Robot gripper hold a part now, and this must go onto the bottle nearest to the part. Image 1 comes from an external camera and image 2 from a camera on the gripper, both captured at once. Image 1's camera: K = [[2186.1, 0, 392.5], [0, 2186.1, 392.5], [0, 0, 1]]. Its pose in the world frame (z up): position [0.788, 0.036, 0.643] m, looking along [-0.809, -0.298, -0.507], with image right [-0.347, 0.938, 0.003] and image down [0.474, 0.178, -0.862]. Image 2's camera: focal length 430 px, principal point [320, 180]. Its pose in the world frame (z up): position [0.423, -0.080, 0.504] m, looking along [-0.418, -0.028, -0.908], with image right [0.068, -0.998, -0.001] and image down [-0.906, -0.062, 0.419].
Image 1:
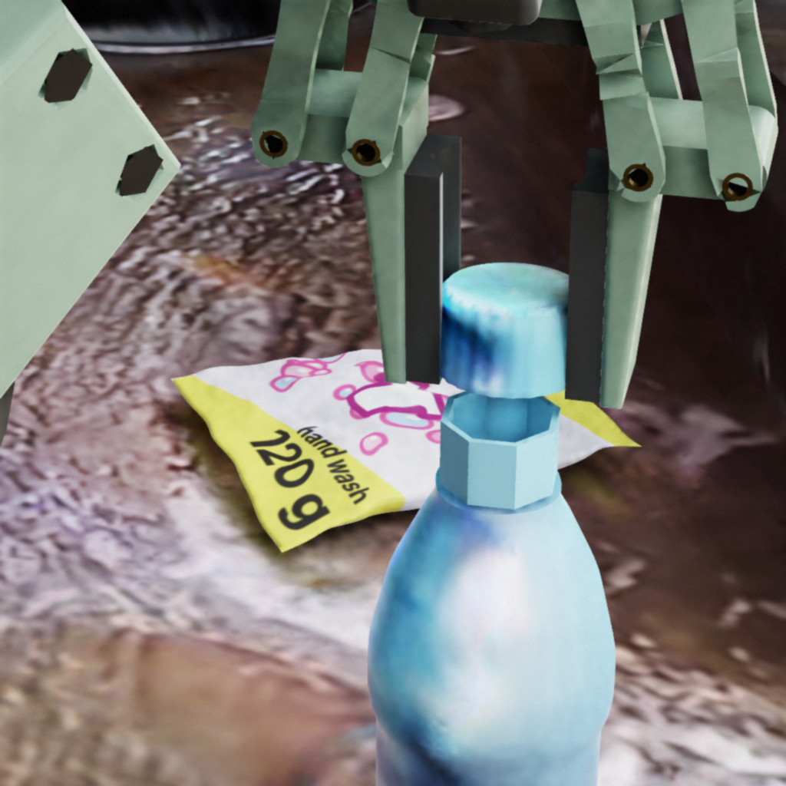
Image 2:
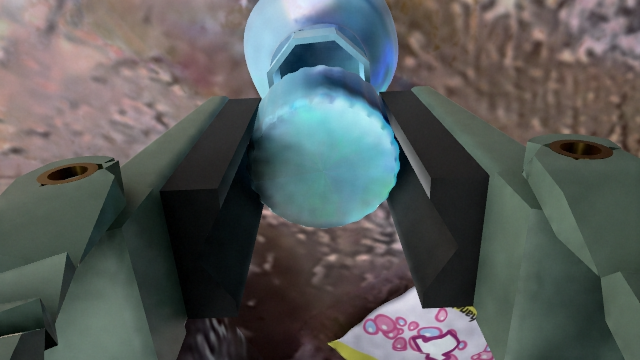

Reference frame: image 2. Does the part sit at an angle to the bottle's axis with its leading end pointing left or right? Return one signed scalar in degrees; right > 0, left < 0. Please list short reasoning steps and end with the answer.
Leading end at [321, 129]
10 mm back along its center line: [322, 149]
If it were straight, that would be at [322, 144]
The difference has a component of 0.9 px right
At about 4.58 px/mm, that's 0.9 / 4.58 = 0.2 mm
Its rear end leans asin(0.2 / 10) = 1° that way, so its leading end points left
Answer: -1
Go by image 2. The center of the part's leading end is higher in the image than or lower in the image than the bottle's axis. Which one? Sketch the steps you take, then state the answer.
Leading end at [321, 129], bottle at [320, 88]
Gap along the axis ≈ 6.4 mm
Pushed straight on, it lands at [321, 121]
Its miss has a component of 32.7 px down in the image
Scale that way ≈ 3.95 px/mm
Offset = 32.7 / 3.95 = 8.3 mm
Answer: Lower
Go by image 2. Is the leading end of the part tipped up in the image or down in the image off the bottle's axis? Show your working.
Leading end at [321, 129]
10 mm back along its center line: [322, 149]
If it were straight, that would be at [322, 144]
The difference has a component of 5.1 px down in the image
At about 4.31 px/mm, that's 5.1 / 4.31 = 1.2 mm
Its rear end leans asin(1.2 / 10) = 7° that way, so its leading end points up in the image
Answer: Up
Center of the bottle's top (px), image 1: [500, 414]
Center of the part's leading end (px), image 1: [508, 370]
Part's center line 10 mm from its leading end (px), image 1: [510, 327]
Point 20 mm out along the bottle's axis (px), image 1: [503, 333]
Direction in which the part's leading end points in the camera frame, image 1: [-0.02, 0.92, 0.40]
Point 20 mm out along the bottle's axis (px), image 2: [320, 111]
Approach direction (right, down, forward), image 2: [0.00, -0.42, 0.91]
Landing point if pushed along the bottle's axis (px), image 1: [507, 395]
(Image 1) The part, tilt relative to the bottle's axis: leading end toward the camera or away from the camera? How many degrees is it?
7 degrees toward
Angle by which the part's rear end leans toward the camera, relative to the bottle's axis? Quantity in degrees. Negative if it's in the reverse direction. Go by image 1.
-7
